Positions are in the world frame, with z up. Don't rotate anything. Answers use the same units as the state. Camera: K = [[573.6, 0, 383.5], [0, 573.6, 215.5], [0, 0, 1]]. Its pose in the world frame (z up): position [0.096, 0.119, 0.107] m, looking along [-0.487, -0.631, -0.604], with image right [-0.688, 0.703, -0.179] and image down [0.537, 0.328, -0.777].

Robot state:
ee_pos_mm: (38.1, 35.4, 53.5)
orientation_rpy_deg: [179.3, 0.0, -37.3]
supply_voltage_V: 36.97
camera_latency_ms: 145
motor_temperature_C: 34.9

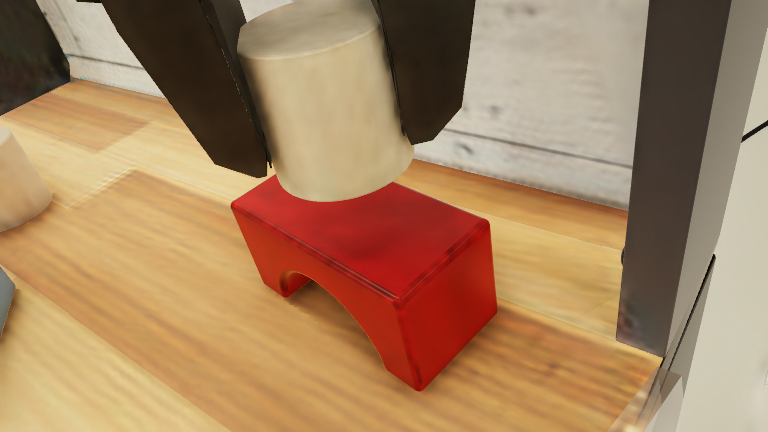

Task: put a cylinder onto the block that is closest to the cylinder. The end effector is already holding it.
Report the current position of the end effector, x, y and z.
(38.1, 35.4, 53.5)

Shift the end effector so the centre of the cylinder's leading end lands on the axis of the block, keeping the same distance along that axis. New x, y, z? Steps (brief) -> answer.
Now at (38.1, 35.4, 53.5)
Move by (-1.7, -6.9, 0.0)
x: 38.1 - 1.7 = 36.4
y: 35.4 - 6.9 = 28.5
z: 53.5 + 0.0 = 53.5
So: (36.4, 28.5, 53.5)
